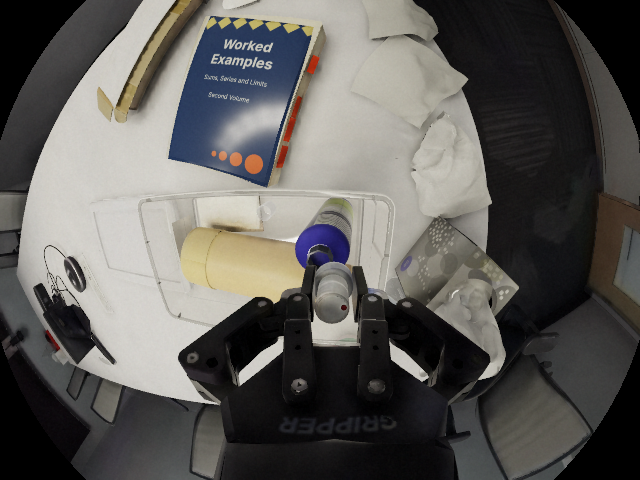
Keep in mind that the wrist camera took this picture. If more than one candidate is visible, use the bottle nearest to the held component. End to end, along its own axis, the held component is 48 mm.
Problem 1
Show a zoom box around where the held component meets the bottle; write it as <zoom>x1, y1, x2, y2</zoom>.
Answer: <zoom>280, 230, 420, 370</zoom>
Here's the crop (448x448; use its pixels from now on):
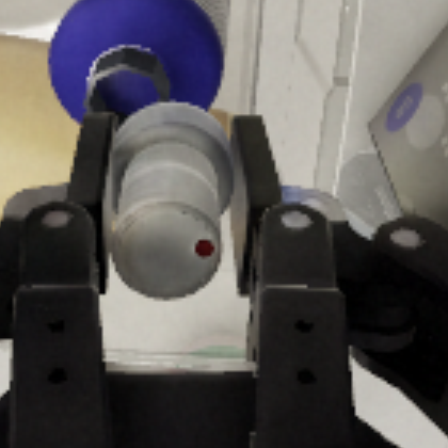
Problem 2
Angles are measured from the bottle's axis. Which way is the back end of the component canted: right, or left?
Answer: It's canted right.
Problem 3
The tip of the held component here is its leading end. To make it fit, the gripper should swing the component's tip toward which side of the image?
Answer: Right
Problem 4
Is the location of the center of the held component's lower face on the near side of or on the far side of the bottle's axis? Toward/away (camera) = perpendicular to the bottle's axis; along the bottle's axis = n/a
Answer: Near side
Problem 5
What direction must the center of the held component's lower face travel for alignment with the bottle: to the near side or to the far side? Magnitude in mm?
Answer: Far side, 2.4 mm
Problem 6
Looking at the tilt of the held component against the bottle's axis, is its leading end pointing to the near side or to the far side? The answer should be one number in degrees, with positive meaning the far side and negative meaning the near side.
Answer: 13
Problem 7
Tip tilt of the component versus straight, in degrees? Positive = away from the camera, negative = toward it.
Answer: +13°
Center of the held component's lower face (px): [171, 160]
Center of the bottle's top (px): [125, 103]
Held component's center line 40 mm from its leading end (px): [175, 233]
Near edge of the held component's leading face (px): [180, 101]
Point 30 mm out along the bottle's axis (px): [112, 161]
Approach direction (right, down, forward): [0.09, -0.36, 0.93]
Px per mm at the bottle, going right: 3.8
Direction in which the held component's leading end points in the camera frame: [0.04, -0.16, 0.99]
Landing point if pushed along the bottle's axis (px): [175, 102]
